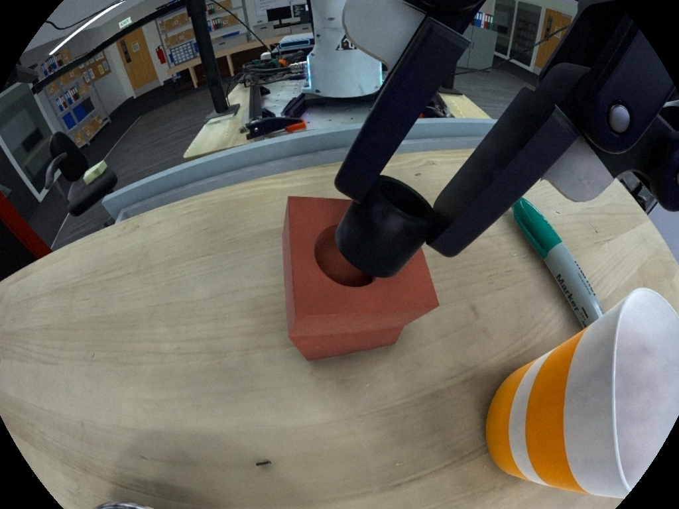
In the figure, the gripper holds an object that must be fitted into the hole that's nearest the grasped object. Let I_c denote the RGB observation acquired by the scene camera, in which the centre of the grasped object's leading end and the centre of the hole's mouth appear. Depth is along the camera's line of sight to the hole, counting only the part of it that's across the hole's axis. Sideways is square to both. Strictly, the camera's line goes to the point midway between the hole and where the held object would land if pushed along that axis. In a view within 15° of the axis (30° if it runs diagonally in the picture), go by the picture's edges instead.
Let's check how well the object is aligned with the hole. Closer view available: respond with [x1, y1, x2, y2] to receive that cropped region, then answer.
[250, 200, 450, 400]
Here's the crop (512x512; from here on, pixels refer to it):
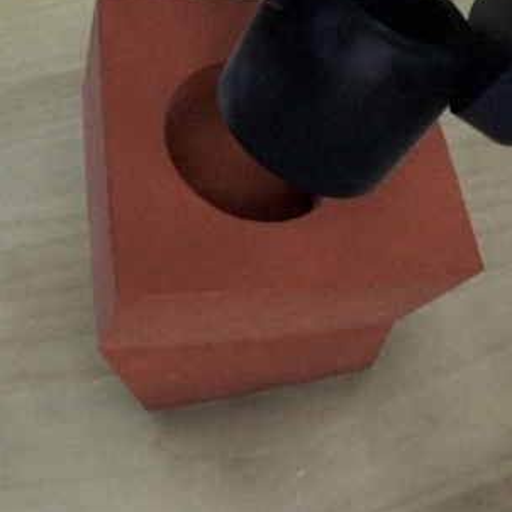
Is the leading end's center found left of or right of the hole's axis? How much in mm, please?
Right, 3.9 mm
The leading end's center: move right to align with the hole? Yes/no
No
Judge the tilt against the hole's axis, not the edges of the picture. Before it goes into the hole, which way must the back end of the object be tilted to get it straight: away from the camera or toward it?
The back end must be tilted 16° toward the camera.
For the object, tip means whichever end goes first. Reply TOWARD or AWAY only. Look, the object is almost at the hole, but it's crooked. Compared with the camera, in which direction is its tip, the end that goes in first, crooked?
TOWARD
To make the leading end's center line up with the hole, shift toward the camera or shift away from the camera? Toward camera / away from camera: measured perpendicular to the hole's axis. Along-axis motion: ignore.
Away
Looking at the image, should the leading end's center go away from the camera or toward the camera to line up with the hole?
Away
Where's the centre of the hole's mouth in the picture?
[257, 136]
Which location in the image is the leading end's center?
[307, 120]
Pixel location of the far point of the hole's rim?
[296, 76]
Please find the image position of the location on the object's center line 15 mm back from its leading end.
[383, 12]
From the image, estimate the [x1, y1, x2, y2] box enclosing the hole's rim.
[163, 60, 343, 221]
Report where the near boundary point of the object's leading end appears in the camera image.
[275, 177]
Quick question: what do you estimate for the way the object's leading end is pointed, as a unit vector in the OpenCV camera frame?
[-0.40, 0.65, 0.65]
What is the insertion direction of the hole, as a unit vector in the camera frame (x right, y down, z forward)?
[-0.26, 0.49, 0.83]
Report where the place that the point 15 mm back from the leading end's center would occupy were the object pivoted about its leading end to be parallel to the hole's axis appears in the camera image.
[368, 31]
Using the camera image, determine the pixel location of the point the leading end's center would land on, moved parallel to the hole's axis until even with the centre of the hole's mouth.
[266, 179]
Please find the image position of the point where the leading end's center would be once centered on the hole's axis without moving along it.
[294, 72]
